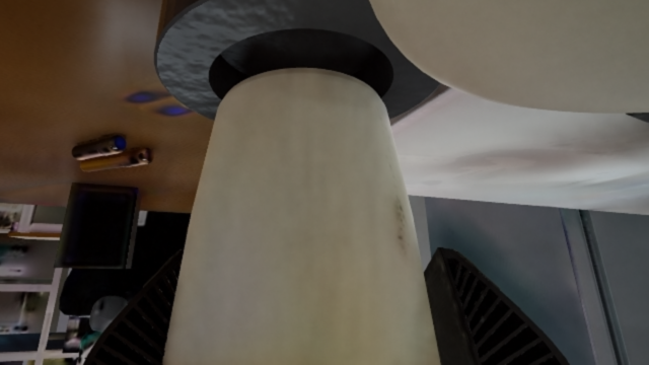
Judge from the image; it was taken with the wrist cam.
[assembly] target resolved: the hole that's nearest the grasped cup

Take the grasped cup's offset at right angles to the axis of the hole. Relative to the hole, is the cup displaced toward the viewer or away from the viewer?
Away from the viewer

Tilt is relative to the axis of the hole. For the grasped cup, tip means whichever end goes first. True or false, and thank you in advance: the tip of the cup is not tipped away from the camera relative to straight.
False
